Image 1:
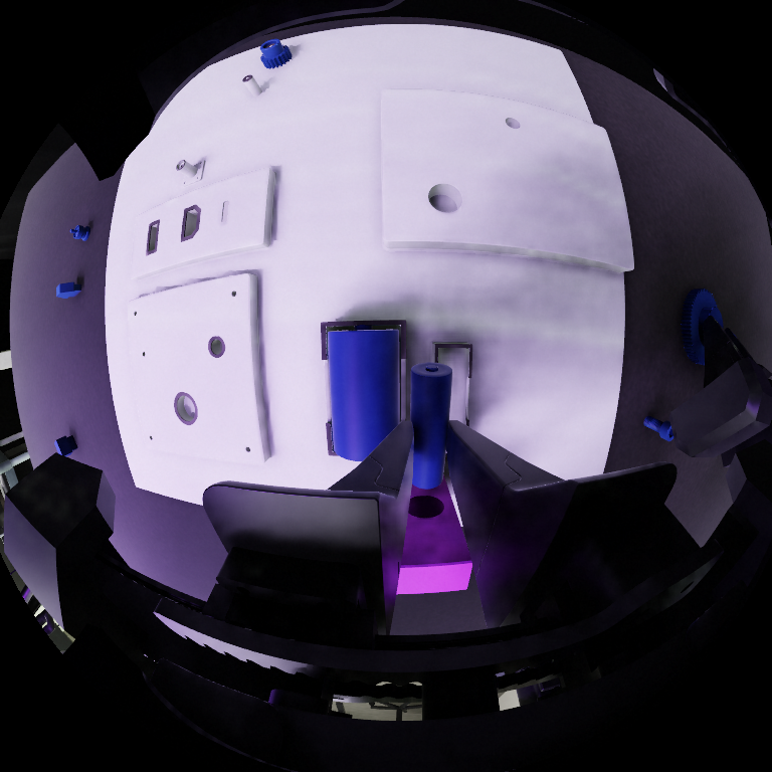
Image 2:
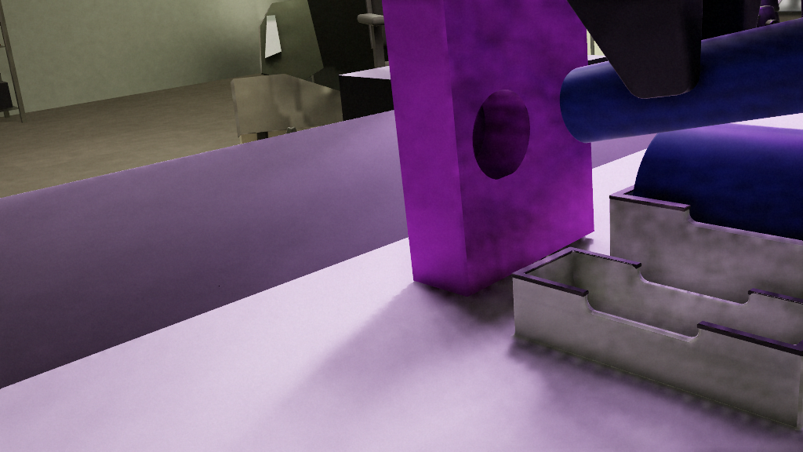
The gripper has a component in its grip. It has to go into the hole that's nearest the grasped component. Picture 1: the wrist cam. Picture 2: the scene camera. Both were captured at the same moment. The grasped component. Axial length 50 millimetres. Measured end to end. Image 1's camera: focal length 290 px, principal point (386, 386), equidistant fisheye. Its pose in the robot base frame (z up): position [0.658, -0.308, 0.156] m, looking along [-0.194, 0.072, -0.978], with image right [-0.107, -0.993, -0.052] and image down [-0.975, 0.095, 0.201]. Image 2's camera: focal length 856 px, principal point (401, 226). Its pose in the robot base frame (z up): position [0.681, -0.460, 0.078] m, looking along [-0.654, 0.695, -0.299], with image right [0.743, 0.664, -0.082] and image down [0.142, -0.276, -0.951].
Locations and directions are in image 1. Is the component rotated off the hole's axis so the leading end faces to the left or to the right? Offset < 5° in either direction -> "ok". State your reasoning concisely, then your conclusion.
Leading end at (425, 478)
50 mm back along its center line: (432, 367)
If it were straight, that would be at (428, 360)
The difference has a component of 3.6 px to the right
At about 2.76 px/mm, that's 3.6 / 2.76 = 1.3 mm
Its tail end leans asin(1.3 / 50) = 1° that way, so its leading end points to the left
Answer: ok

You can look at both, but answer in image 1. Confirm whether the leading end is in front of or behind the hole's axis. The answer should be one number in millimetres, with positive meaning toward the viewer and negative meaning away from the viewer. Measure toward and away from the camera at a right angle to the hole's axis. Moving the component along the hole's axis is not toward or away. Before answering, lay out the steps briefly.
Image 1: leading end at (425, 478), hole at (424, 506)
Image 2: leading end at (580, 106), hole at (502, 134)
Let g be the gap along the axis, d the offset away from image 1's camera, and s the offset to the right in image 1
s ≈ 0.1 mm
In image 1 it looks 12.0 mm out along the axis: 0.82 g + 0.58 d = 12.0
In image 2 it looks -7.3 mm across the axis (down is positive): 0.98 d + 0.18 s = -7.3
Solving: g = 19.9 mm, d = -7.5 mm
Answer: 7.5

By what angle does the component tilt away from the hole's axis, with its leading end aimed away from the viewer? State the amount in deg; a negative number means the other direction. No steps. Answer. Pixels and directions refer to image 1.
12
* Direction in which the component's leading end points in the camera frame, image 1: [0.02, 0.91, 0.40]
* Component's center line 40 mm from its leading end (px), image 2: (781, 69)
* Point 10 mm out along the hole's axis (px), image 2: (539, 139)
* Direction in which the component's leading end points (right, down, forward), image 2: [-0.65, 0.04, 0.76]
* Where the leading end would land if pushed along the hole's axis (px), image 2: (502, 99)
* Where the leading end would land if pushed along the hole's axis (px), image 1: (424, 515)
